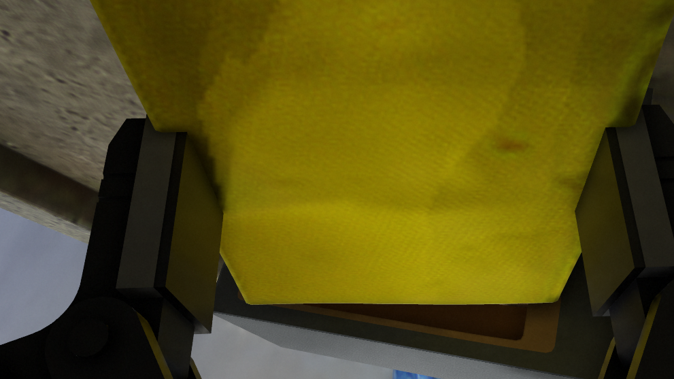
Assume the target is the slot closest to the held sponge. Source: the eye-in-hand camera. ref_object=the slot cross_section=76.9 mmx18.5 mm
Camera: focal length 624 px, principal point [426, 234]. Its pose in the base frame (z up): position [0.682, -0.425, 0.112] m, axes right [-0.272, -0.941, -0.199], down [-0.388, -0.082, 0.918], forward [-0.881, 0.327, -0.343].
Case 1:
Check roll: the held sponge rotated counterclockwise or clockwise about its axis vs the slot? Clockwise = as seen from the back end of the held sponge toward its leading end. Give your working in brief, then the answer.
Across its leading end, its midline runs from [248, 281] to [552, 276]
Matched to the slot, that would run from [260, 244] to [552, 315]
So it's rolled about 16° counterclockwise
Answer: counterclockwise

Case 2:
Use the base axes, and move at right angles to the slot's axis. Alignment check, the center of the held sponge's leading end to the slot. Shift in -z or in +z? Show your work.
Move right ≈ -8.8 mm, along [0.00, -0.98, -0.21]
Move down in the image ≈ -3.7 mm, along [0.00, -0.21, 0.98]
z: -8.8 × -0.21 + -3.7 × 0.98 = -1.8 mm
Answer: -z

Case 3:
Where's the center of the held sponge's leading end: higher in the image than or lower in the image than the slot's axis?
lower

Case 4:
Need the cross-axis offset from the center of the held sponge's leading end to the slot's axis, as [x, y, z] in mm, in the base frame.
[0.0, 9.4, -1.8]

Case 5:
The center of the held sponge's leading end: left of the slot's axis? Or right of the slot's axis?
right

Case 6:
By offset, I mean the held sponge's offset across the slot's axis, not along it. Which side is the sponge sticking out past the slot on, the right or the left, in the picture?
right

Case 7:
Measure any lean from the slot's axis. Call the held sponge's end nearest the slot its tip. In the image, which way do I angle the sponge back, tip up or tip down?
Tip up

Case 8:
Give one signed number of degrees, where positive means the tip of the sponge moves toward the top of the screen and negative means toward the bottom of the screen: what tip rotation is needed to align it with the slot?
9

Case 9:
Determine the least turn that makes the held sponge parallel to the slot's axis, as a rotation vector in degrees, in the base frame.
[0, -13, 15]

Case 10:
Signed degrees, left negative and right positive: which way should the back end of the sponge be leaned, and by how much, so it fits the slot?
-17°

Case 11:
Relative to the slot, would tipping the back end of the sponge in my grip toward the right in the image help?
No

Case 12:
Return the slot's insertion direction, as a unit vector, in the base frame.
[-1.00, 0.00, 0.00]

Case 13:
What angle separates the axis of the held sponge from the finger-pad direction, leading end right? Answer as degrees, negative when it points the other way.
0
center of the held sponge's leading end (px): [401, 278]
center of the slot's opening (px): [388, 287]
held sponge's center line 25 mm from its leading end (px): [400, 221]
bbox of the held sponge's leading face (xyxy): [247, 252, 556, 307]
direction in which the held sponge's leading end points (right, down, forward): [-0.02, 0.55, 0.84]
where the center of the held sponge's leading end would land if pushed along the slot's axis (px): [419, 297]
